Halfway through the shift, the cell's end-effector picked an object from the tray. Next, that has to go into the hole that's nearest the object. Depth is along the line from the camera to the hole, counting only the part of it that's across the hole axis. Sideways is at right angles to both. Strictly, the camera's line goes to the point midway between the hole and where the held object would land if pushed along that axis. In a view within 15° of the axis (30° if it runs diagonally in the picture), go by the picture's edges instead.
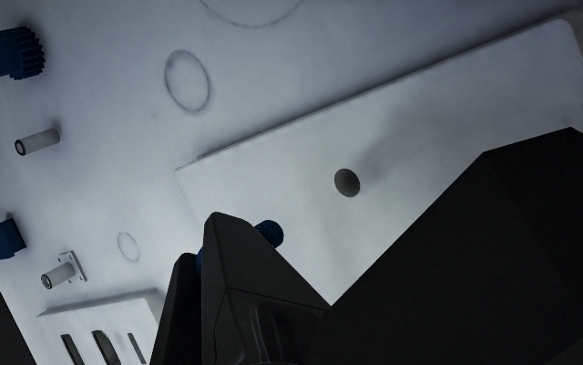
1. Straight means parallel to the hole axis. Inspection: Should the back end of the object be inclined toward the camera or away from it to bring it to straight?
The back end should be inclined 14.3° away from the camera.
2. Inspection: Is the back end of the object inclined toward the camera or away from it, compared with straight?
The back end is inclined 14.3° toward the camera.
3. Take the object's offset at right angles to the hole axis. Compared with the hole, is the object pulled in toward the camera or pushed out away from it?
Pushed out
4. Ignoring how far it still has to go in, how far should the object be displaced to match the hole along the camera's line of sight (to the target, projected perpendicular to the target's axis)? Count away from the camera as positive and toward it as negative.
-9.8 mm
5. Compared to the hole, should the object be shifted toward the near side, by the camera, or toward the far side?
Toward the near side, 9.8 mm.
